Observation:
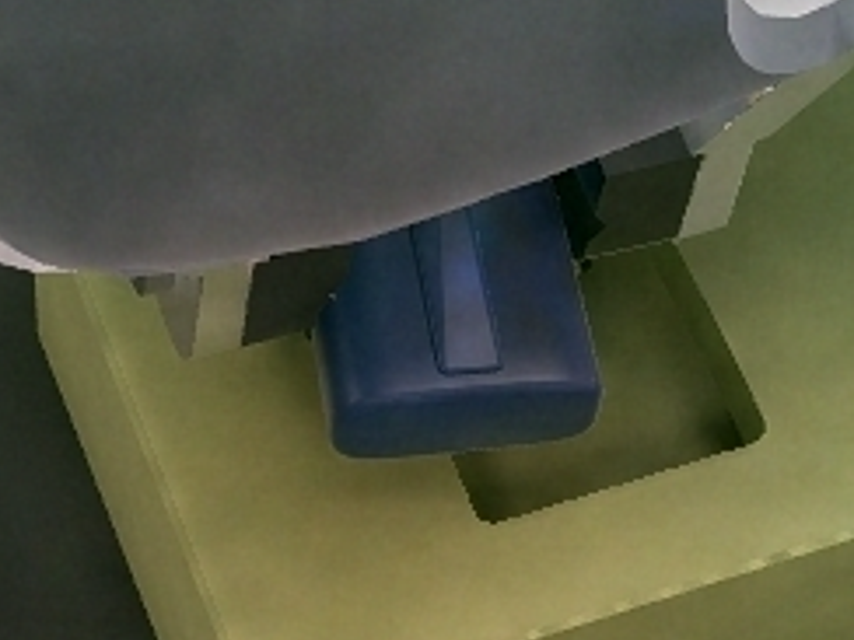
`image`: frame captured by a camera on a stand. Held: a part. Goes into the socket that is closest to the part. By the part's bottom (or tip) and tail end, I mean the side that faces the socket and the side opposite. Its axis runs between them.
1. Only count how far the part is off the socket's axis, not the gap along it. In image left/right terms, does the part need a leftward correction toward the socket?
No
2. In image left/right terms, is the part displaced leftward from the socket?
Yes
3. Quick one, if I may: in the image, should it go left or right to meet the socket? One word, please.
right
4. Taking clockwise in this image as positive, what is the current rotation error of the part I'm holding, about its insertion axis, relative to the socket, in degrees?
+10.6°
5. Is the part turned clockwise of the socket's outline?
Yes.
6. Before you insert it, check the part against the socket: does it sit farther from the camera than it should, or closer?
Closer
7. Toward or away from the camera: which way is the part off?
Toward the camera
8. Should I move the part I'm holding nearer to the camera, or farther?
I should move it farther.
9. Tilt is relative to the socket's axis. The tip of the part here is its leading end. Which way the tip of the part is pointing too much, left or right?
It points too much to the left.
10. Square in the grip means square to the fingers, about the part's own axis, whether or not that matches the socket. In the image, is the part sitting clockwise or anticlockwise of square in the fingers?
clockwise
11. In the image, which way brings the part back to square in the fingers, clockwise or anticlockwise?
anticlockwise
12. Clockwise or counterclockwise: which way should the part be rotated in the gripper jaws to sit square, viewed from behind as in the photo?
Counterclockwise
